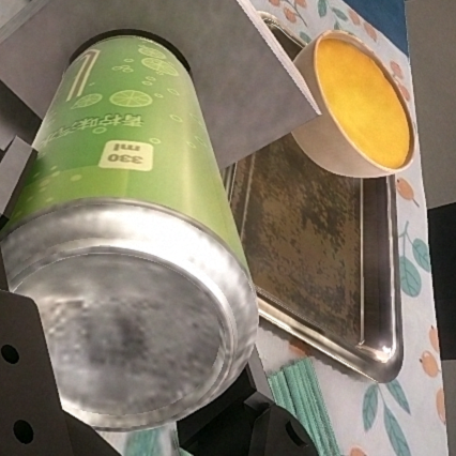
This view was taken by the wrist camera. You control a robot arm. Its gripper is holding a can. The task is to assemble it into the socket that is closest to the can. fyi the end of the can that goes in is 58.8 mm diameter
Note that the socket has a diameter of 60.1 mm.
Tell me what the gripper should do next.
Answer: Swing the can's rear end 11.6° away from the camera, pivoting on its leading end. Then guide it straight in.
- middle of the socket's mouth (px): (127, 91)
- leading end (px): (126, 97)
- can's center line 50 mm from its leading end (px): (123, 143)
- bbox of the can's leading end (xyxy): [64, 35, 189, 154]
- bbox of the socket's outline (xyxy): [61, 29, 194, 145]
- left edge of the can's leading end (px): (64, 93)
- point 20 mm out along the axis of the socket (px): (125, 115)
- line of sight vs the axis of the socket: 29.6°
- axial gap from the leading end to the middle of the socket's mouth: 5.7 mm
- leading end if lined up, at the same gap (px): (126, 98)
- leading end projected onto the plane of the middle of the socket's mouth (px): (127, 91)
